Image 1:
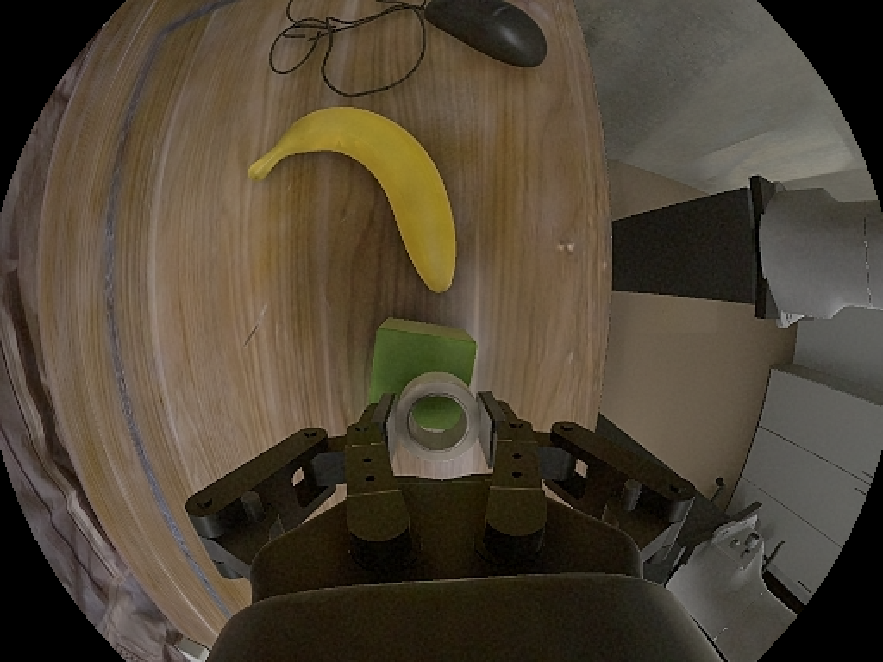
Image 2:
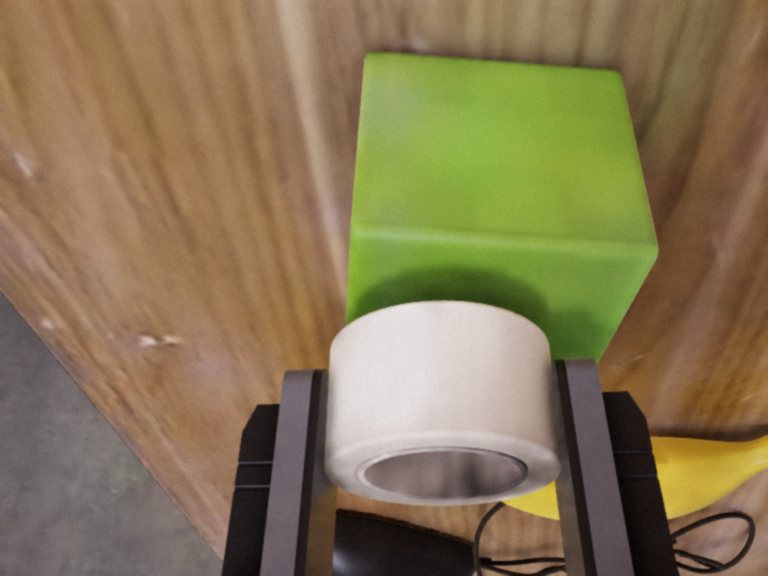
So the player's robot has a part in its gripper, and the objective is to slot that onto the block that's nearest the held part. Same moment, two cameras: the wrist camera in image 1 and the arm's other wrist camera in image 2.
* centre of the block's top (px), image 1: [420, 383]
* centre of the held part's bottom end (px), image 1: [436, 408]
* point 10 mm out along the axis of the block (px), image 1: [420, 389]
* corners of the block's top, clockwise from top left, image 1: [376, 327], [478, 342], [460, 432], [366, 419]
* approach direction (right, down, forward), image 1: [-0.06, -0.15, 0.99]
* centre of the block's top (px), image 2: [481, 327]
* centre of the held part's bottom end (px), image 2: [438, 352]
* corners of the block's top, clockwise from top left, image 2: [350, 231], [663, 254], [580, 398], [342, 383]
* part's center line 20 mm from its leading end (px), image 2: [441, 458]
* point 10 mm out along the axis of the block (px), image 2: [483, 370]
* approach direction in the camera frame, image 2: [0.04, -0.81, 0.59]
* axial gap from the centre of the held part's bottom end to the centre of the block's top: 11.9 mm
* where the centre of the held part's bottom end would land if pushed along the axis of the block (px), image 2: [438, 299]
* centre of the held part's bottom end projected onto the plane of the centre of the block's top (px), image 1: [435, 400]
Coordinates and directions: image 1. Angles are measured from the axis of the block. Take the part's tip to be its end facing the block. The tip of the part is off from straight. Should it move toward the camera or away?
toward
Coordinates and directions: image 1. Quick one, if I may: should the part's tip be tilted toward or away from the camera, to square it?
Toward
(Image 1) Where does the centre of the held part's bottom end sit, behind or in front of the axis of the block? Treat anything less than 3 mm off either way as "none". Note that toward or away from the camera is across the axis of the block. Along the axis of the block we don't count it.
behind
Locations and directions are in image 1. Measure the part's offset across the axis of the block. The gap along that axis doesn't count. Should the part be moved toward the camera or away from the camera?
toward the camera
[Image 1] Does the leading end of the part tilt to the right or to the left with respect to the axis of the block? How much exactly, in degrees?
right, 1 degree
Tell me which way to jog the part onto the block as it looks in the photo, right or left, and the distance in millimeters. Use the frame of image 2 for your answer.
Right, 8.3 millimeters
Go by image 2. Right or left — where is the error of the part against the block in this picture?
Left
